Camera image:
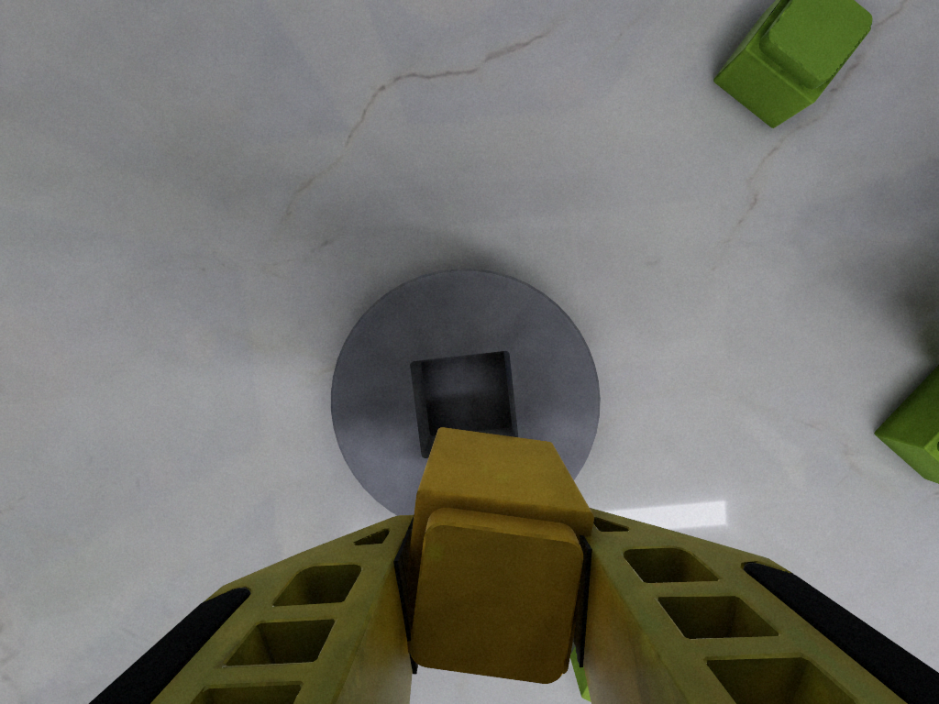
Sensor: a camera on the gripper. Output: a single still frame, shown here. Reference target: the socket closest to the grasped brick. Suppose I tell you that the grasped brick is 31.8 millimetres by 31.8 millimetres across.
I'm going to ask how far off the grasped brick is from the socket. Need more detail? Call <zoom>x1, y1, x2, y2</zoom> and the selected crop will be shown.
<zoom>260, 180, 680, 600</zoom>
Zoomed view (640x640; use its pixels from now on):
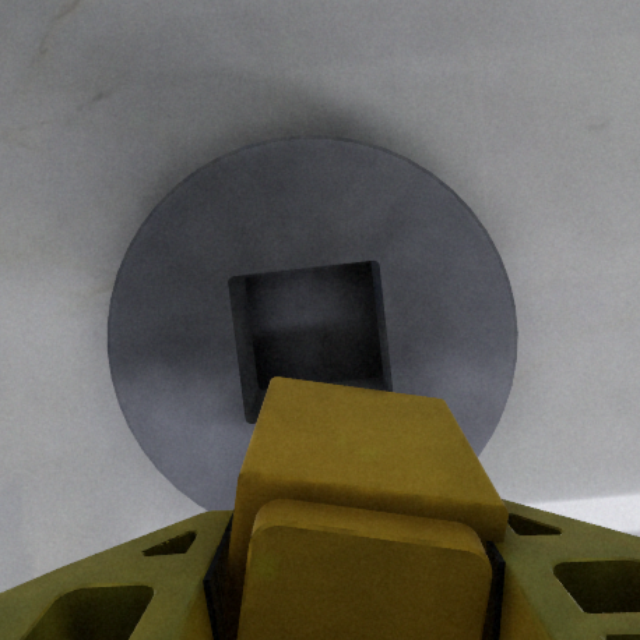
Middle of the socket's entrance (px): (311, 343)
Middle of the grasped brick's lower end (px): (346, 471)
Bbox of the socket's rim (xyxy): [227, 259, 394, 424]
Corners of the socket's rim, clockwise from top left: (227, 276), (379, 259), (394, 408), (245, 424)
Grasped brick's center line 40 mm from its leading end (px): (356, 626)
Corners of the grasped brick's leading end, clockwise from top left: (271, 375), (447, 398), (420, 564), (249, 541)
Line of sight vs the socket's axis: 12°
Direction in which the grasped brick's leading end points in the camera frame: [0.02, -0.10, 0.99]
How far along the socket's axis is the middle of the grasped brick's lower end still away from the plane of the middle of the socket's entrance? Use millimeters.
Hard to tell from nearly end-on: probably 17 to 31 mm. A look from the side would settle it.
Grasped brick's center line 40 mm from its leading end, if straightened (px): (359, 619)
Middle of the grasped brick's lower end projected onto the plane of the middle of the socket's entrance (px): (342, 423)
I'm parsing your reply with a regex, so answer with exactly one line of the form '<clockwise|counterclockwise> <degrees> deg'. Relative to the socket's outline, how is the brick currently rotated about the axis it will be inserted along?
clockwise 14 deg
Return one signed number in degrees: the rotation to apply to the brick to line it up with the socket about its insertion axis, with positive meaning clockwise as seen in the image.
-14
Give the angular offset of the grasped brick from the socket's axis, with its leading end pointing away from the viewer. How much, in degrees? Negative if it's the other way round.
-1
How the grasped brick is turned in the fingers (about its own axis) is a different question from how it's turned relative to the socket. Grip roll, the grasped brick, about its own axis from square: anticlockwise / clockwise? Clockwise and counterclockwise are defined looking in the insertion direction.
Clockwise
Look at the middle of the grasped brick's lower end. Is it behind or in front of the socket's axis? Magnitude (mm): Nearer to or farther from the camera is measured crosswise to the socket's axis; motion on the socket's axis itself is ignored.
Behind, 18.3 mm
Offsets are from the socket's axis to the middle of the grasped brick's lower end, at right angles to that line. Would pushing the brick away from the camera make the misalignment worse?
Yes
